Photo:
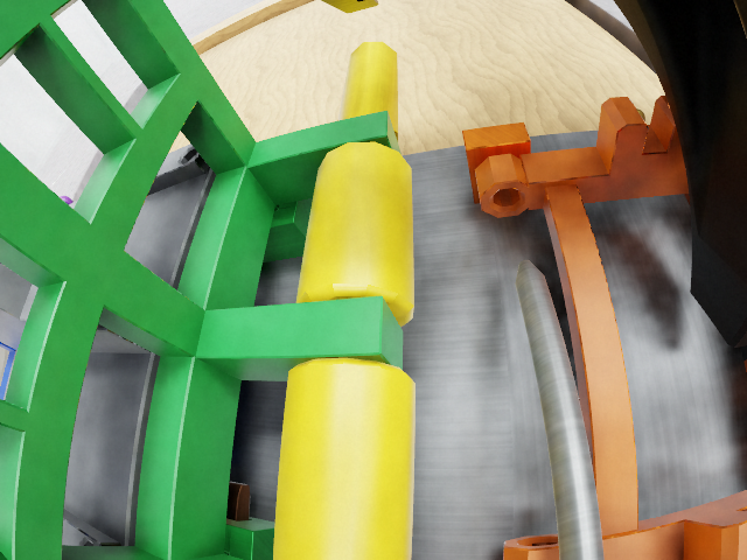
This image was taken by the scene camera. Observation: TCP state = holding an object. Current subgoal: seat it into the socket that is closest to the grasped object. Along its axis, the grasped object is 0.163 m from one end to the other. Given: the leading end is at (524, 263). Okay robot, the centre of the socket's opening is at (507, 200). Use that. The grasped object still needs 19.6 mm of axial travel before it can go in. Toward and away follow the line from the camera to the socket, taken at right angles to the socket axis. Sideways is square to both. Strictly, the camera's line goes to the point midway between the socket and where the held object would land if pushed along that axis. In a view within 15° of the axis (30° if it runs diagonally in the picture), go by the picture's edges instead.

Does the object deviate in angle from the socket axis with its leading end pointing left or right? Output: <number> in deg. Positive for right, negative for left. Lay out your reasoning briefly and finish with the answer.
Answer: Leading end at (524, 263)
50 mm back along its center line: (579, 529)
If it were straight, that would be at (548, 530)
The difference has a component of 27.8 px right
At about 6.57 px/mm, that's 27.8 / 6.57 = 4.2 mm
Its back end leans asin(4.2 / 50) = 5° that way, so its leading end points left
Answer: -5
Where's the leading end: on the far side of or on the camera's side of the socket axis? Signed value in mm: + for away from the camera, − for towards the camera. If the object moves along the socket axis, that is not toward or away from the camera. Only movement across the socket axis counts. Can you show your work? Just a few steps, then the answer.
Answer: Leading end at (524, 263), socket at (507, 200)
Gap along the axis ≈ 19.6 mm
Pushed straight in, it lands at (509, 190)
Its miss has a component of 9.5 px towards the camera
Scale that way ≈ 2.77 px/mm
Offset = 9.5 / 2.77 = 3.4 mm
Answer: -3.4
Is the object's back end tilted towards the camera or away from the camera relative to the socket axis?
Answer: towards
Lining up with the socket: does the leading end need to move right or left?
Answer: left
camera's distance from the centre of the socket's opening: 9.2 cm
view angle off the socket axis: 51 degrees
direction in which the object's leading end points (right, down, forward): [0.06, -0.73, 0.68]
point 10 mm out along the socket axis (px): (514, 234)
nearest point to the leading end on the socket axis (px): (521, 272)
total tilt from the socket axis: 15 degrees
